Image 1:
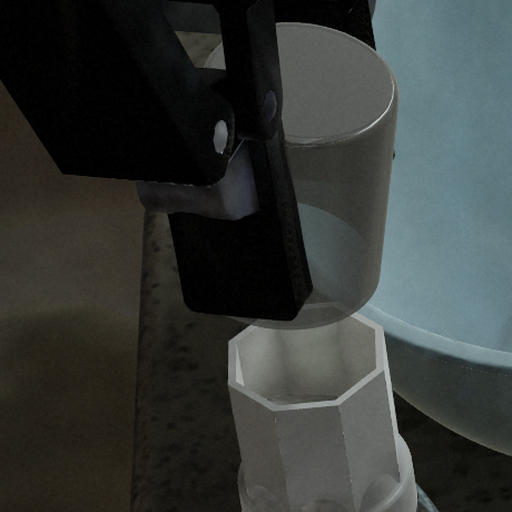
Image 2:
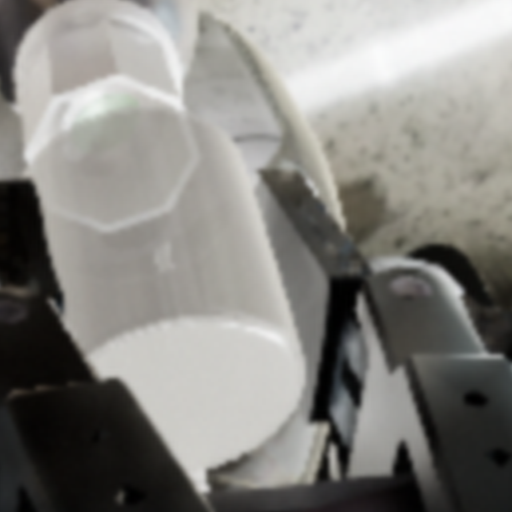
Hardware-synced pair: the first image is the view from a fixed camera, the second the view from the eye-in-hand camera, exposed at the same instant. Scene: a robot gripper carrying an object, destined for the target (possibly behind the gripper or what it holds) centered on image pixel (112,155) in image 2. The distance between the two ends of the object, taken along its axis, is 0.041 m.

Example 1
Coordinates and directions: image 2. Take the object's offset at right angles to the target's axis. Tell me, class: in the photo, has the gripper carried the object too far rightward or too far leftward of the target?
It has carried it too far rightward.

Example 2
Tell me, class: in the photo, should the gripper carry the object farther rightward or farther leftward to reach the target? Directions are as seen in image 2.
It should carry it farther leftward.

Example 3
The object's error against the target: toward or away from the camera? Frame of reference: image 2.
Toward

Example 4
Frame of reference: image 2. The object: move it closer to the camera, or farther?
Farther

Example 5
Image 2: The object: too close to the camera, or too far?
Too close

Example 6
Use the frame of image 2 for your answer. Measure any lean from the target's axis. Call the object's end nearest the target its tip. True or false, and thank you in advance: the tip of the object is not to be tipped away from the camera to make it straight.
False

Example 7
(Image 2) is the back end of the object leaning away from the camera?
yes

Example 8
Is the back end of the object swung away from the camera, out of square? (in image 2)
Yes
